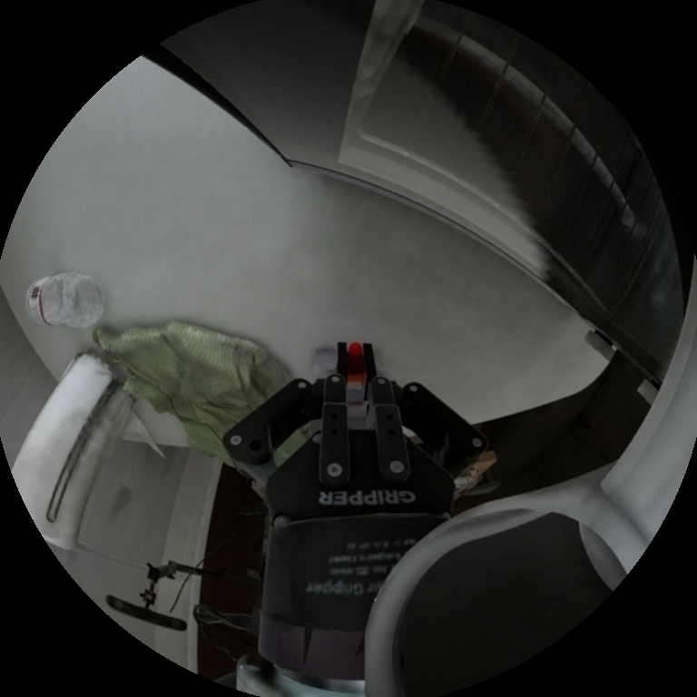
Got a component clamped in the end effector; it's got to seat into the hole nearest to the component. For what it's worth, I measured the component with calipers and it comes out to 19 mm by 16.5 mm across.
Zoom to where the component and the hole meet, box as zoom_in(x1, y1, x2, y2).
zoom_in(280, 310, 380, 410)
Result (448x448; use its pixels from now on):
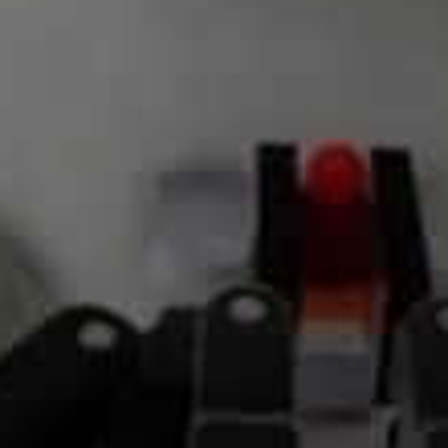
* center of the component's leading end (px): (323, 297)
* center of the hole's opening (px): (329, 388)
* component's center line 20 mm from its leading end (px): (333, 203)
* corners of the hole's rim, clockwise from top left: (275, 353), (379, 354), (387, 426), (276, 425)
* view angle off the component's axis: 49°
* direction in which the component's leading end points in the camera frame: [-0.07, 0.82, 0.57]
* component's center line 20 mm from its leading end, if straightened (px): (331, 209)
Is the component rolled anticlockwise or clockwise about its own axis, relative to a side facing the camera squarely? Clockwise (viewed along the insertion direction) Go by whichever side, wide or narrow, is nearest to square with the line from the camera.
anticlockwise
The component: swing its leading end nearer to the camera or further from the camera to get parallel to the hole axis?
further
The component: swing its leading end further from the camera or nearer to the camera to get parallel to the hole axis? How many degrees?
4° further
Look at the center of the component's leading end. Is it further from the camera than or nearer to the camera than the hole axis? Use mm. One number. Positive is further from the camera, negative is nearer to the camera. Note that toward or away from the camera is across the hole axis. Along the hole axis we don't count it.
0
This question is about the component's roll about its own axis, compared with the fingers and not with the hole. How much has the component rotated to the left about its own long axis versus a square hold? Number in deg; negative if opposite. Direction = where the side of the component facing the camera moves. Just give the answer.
-2
